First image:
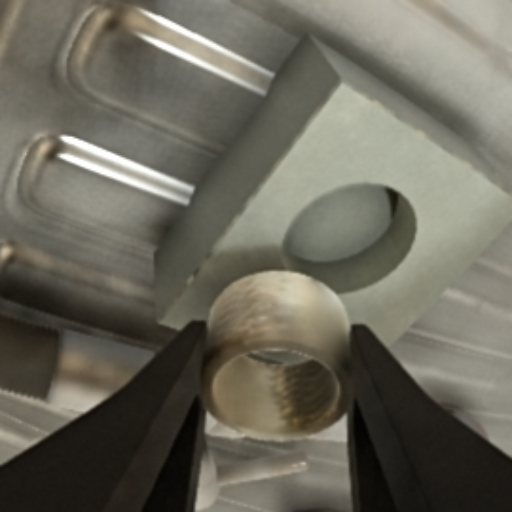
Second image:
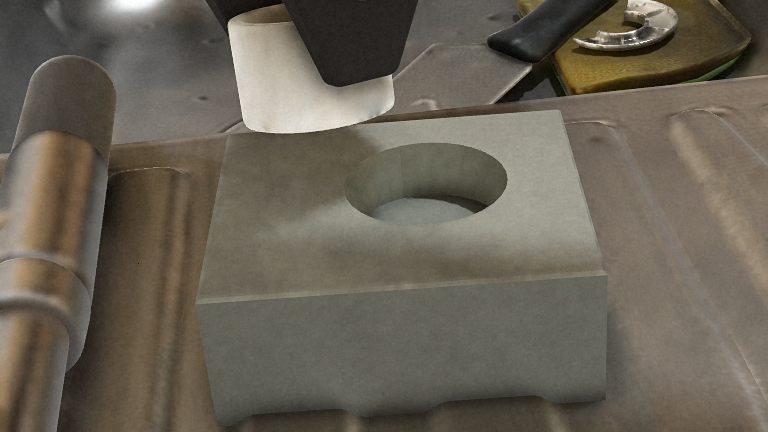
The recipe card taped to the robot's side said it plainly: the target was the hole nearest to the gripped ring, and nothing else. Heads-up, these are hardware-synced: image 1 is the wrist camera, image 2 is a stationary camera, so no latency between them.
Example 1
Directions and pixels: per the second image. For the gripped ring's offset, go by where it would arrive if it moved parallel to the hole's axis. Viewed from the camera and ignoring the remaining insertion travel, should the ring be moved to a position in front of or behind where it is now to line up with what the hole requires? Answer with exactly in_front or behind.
in_front

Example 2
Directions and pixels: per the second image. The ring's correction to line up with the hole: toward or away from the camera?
Toward

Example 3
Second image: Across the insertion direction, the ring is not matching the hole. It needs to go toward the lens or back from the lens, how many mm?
Toward the lens, 9.8 mm.

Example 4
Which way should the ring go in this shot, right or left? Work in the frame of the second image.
It should go right.

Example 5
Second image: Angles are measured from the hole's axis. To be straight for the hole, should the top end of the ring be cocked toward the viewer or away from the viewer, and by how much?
Toward the viewer, 14°

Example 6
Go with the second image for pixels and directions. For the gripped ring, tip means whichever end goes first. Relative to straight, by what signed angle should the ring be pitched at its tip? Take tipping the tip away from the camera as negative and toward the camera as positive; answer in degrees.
-14°

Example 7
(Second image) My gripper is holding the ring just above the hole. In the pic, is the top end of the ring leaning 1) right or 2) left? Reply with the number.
2
